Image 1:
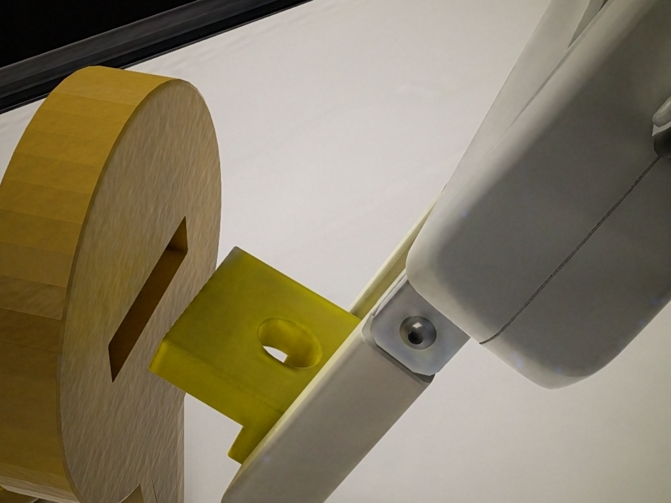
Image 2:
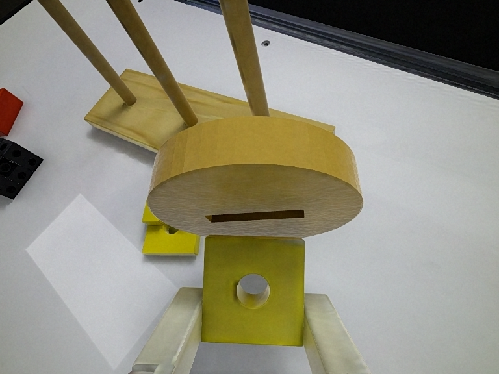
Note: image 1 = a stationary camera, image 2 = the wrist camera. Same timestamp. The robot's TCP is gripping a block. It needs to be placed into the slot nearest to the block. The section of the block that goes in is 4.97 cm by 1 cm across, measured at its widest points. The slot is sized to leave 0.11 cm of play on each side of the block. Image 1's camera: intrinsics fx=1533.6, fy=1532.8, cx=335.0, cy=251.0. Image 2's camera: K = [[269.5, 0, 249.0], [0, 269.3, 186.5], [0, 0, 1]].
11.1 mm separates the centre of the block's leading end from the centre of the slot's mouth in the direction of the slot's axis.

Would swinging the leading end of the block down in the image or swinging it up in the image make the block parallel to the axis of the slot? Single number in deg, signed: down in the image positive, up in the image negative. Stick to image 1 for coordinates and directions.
19
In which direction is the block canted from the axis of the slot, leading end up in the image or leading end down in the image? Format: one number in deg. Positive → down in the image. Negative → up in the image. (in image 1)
-19
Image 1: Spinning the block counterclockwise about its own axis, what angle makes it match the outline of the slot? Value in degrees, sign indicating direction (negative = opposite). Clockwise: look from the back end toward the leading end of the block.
10
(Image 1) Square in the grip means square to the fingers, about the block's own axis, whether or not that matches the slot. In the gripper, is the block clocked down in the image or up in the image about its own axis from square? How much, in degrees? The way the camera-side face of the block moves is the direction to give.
Down, 1°
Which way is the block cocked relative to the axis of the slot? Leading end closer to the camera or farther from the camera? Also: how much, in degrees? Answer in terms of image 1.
Closer, 11°
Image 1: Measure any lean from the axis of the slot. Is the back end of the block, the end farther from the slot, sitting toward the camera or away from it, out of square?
Away from it
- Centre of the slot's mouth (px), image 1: (150, 295)
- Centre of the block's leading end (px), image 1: (193, 304)
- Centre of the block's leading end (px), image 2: (254, 237)
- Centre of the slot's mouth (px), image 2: (254, 216)
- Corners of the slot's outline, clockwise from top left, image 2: (203, 215), (303, 209), (304, 217), (211, 222)
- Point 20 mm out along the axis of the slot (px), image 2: (254, 254)
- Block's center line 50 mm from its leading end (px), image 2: (252, 337)
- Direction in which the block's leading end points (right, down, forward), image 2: [0.03, -1.00, 0.05]
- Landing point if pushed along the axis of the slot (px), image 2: (254, 216)
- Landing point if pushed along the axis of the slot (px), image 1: (150, 295)
